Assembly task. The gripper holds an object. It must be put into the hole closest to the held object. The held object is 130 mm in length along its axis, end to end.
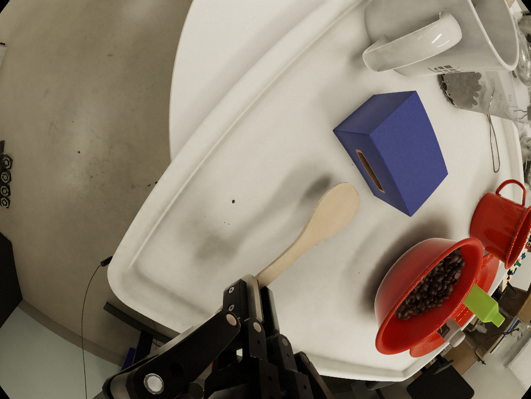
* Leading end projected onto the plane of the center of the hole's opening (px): [373, 172]
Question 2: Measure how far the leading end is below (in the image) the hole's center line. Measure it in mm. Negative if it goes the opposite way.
2
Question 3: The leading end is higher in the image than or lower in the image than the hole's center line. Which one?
Lower
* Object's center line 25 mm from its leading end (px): [330, 215]
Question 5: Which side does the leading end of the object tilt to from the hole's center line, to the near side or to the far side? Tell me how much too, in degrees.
6° to the far side
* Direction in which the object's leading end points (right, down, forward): [0.72, -0.69, 0.02]
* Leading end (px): [355, 189]
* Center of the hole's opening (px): [370, 171]
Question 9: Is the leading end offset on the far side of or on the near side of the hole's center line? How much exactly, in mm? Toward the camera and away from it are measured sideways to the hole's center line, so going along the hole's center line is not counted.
Unclear from this view: somewhere between 6 mm to the near side and 4 mm to the far side. A closer look or another angle would help.
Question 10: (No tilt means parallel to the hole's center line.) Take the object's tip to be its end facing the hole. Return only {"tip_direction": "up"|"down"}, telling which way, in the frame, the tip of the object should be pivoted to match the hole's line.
{"tip_direction": "down"}
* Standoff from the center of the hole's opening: 18 mm
